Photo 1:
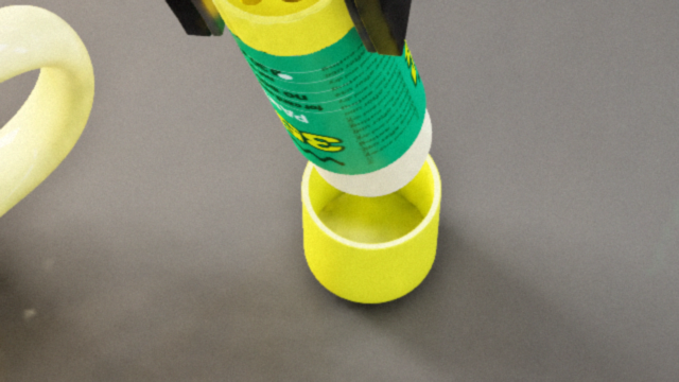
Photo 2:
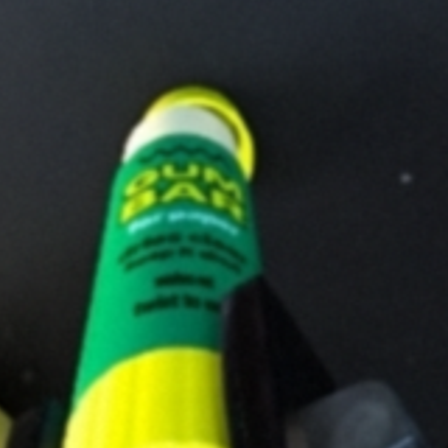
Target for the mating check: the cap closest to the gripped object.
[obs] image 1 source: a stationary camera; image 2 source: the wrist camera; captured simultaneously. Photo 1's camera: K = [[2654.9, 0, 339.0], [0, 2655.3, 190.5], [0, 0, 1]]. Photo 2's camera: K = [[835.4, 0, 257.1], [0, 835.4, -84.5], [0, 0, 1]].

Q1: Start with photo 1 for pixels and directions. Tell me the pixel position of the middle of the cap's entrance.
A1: (371, 187)

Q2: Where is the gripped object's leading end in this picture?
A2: (373, 143)

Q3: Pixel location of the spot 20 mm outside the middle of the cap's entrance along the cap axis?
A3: (372, 143)

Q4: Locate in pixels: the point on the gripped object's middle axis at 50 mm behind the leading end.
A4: (334, 63)

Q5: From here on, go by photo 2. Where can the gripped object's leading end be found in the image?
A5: (182, 151)

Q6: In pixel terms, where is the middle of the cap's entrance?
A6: (193, 158)

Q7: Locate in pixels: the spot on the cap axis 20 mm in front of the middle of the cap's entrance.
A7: (195, 174)

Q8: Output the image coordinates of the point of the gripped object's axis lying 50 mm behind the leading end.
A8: (180, 265)

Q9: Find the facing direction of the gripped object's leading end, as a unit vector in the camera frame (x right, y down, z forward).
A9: [-0.08, -0.15, 0.99]

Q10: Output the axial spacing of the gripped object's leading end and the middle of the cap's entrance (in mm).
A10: 11.2 mm

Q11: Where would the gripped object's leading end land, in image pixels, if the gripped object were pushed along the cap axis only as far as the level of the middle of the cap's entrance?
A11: (182, 143)

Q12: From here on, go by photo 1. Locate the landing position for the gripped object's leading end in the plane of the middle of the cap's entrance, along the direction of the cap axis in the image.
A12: (372, 168)

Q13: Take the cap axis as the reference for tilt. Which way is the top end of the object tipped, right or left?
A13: It's tipped left.

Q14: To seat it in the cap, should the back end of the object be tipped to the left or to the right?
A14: right

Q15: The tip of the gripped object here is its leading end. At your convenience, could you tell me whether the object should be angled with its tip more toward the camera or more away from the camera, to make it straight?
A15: Toward

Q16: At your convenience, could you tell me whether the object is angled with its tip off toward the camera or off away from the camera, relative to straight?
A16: Away

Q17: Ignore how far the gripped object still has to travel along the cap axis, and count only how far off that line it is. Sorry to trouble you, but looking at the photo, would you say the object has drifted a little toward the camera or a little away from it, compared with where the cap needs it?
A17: away

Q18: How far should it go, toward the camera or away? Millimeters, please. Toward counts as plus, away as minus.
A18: +4.9 mm

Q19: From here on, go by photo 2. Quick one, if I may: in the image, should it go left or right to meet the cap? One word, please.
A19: right

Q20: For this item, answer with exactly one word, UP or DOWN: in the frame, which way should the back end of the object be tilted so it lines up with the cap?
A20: UP

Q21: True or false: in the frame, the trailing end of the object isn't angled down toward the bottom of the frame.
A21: False

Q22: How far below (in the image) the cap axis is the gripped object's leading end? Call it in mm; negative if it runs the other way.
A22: -3.8

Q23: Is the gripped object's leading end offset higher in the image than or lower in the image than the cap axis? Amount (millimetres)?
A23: Higher, 3.8 mm
